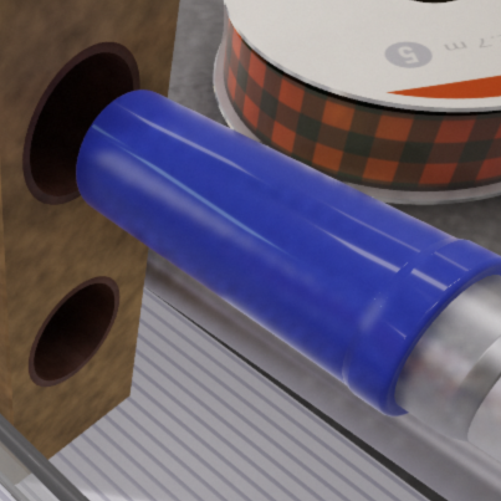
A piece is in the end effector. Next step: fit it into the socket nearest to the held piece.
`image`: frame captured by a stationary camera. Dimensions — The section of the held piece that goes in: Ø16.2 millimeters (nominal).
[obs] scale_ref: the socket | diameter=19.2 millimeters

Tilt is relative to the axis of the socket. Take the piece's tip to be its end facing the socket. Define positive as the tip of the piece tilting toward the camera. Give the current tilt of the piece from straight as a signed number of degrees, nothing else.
-9
